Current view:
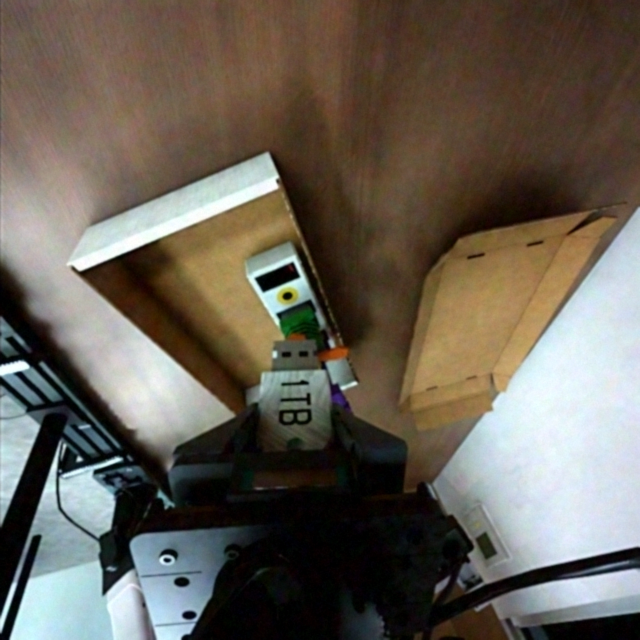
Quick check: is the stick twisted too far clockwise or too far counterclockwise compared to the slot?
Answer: clockwise

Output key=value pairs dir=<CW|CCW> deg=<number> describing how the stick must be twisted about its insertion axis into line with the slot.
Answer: dir=CCW deg=19.6

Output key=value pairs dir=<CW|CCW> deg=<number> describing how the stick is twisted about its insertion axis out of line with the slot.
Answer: dir=CW deg=19.6

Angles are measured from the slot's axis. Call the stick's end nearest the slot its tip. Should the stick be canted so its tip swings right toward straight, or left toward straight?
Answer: Left

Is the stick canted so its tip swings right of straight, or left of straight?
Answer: Right

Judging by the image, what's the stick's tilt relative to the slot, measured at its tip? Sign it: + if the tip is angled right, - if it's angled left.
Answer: 9.1°

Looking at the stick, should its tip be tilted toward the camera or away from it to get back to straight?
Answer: toward

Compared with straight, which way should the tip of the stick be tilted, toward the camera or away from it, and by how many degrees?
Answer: Toward the camera, 9.1°
